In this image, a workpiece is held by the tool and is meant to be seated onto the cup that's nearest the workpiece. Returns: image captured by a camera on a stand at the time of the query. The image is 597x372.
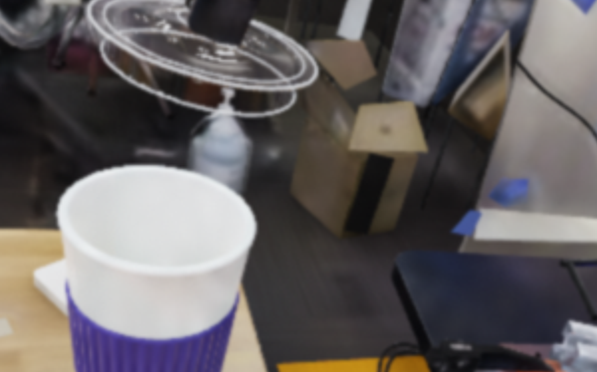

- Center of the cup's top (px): (160, 212)
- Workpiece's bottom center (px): (202, 71)
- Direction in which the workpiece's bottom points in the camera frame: [-0.30, 0.77, 0.57]
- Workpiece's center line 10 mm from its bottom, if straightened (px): (204, 47)
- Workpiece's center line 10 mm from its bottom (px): (206, 48)
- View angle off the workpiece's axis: 70°
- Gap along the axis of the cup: 65.7 mm
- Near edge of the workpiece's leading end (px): (200, 110)
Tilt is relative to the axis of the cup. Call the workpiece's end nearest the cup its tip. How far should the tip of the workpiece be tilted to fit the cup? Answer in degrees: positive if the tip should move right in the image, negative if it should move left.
+5°
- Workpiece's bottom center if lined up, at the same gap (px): (170, 77)
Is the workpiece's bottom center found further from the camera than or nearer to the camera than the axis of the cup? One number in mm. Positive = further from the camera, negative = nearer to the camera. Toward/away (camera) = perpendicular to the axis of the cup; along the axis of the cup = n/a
12.3
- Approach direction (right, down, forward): [-0.22, 0.76, 0.61]
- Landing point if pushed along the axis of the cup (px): (189, 202)
